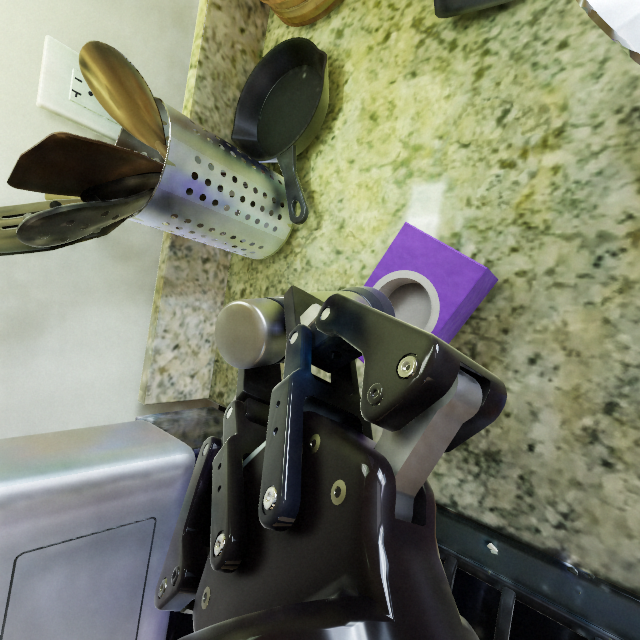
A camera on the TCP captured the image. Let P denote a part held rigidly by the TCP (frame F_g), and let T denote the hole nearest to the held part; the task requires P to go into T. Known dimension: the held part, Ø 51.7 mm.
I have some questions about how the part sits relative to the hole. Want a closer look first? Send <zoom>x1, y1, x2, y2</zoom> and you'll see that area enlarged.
<zoom>160, 90, 550, 480</zoom>
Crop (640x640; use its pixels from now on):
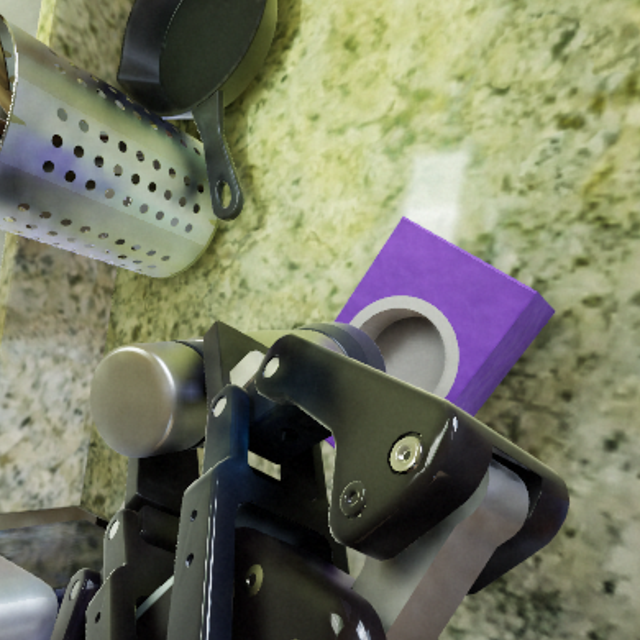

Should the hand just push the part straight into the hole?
No. Swing the part's rear end 6.4° up in the image and 7.8° farther from the camera, pivoting on its leading end. Shift the part 15.2 mm up in the image and 7.3 mm closer to the camera. Then guide it straight in.

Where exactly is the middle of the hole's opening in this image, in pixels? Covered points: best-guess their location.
(393, 359)

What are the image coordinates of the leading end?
(335, 376)

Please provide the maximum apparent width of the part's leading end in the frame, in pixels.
107 px

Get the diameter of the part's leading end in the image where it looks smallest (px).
99 px

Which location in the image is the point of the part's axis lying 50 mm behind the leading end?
(287, 382)

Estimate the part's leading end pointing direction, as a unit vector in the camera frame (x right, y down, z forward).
[0.50, -0.05, 0.86]

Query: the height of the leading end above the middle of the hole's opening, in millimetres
43.9 mm

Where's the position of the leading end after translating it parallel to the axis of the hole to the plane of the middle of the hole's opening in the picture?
(374, 384)

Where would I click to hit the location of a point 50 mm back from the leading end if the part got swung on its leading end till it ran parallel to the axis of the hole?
(276, 365)
